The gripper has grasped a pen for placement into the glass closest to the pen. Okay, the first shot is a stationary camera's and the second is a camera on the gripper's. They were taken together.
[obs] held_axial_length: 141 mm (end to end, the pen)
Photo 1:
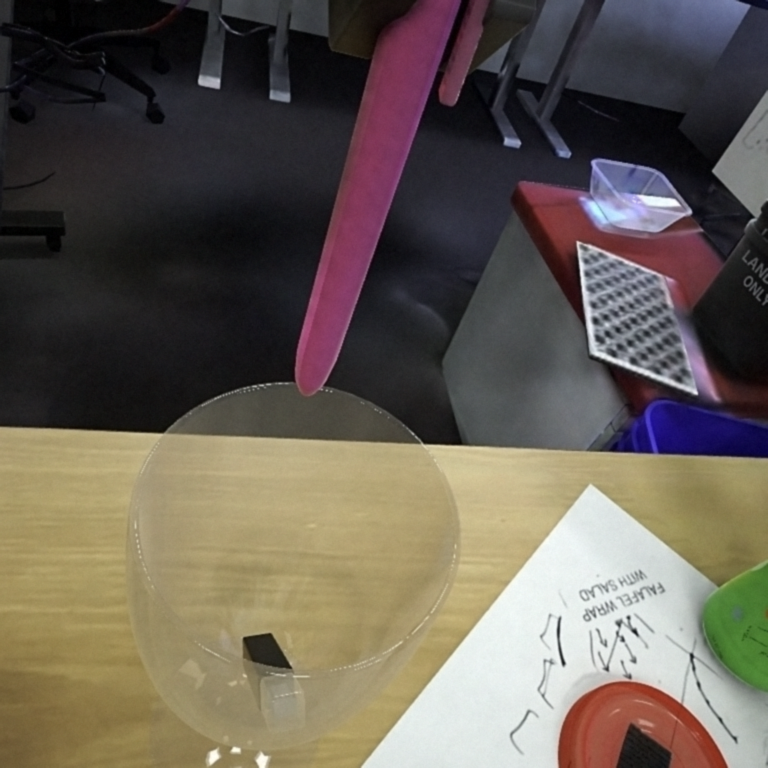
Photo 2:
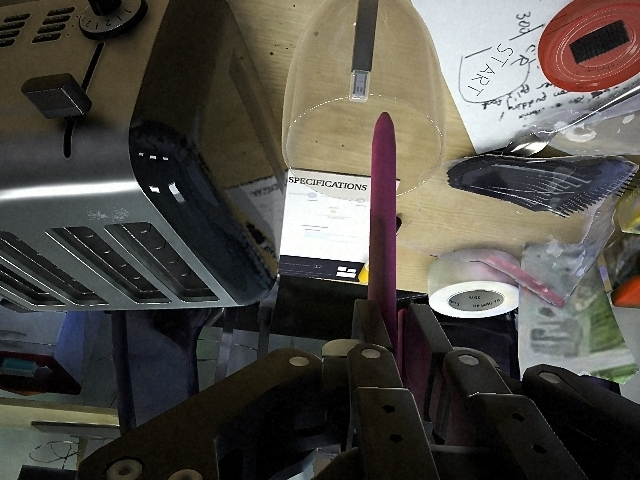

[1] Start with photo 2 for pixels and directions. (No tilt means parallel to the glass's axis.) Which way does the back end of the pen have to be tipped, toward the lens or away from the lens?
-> Toward the lens

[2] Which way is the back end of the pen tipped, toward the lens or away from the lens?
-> Away from the lens

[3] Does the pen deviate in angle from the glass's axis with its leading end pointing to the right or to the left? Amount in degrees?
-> Right, 1°

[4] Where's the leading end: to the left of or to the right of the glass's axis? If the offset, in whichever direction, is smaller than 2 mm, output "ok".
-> Right

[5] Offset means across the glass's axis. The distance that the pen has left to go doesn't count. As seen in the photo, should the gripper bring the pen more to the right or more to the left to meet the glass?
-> It should bring it more to the left.

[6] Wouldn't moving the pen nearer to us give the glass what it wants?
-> No
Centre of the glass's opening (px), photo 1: (306, 504)
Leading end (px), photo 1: (306, 393)
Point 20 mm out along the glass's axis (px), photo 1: (321, 456)
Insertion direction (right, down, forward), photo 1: [-0.25, 0.66, 0.71]
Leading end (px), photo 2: (385, 112)
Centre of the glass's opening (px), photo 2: (362, 155)
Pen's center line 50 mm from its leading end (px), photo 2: (383, 216)
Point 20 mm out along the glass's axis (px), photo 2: (361, 189)
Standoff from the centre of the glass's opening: 3 mm
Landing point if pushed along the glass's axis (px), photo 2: (384, 107)
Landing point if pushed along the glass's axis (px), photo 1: (304, 399)
